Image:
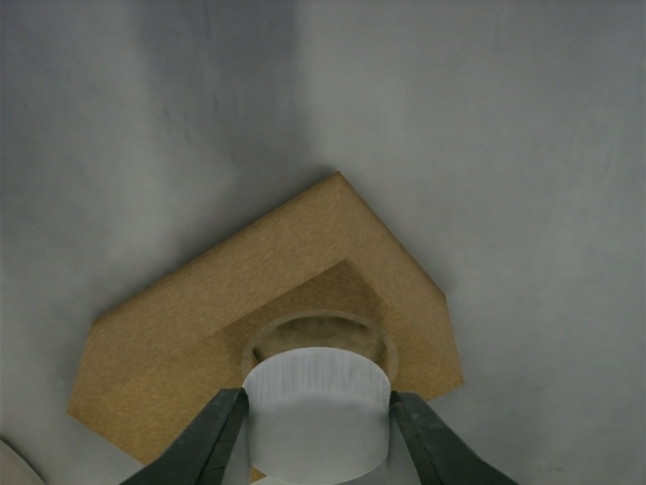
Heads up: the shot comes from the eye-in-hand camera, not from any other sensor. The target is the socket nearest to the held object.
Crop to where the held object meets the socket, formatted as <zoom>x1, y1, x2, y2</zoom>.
<zoom>160, 155, 490, 485</zoom>
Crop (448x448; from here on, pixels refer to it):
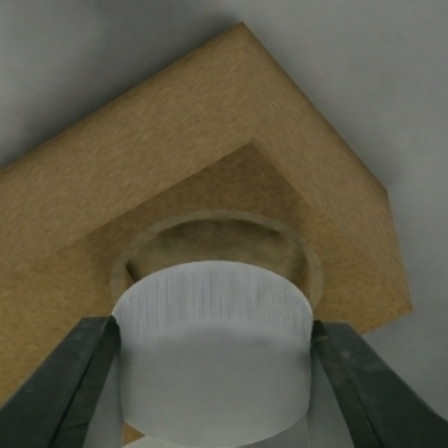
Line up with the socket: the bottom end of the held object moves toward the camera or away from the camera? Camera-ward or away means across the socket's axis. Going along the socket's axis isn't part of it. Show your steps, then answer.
Leading end at (211,325), socket at (217,286)
Gap along the axis ≈ 12.1 mm
Pushed straight in, it lands at (210,261)
Its miss has a component of 25.5 px toward the camera
Scale that way ≈ 4.6 px/mm
Offset = 25.5 / 4.6 = 5.5 mm
Answer: Away
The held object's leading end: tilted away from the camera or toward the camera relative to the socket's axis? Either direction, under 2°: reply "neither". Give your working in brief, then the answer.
If it were straight, the held object would be seen about 50° from end-on
It's seen about 54° from end-on
Its rear end leans 54 - 50 = 4° away from the camera, so its leading end points toward the camera
Answer: Toward
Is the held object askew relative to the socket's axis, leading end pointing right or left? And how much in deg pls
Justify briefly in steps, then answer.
Leading end at (211,325)
10 mm back along its center line: (213,387)
If it were straight, that would be at (213,384)
The difference has a component of 0.3 px right
At about 7.58 px/mm, that's 0.3 / 7.58 = 0.0 mm
Its rear end leans asin(0.0 / 10) = 0° that way
Answer: 0°
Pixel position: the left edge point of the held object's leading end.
(110,328)
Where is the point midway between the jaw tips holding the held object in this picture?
(213,311)
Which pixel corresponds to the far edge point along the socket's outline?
(218,348)
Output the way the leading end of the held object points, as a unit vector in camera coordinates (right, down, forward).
[-0.03, -0.68, 0.74]
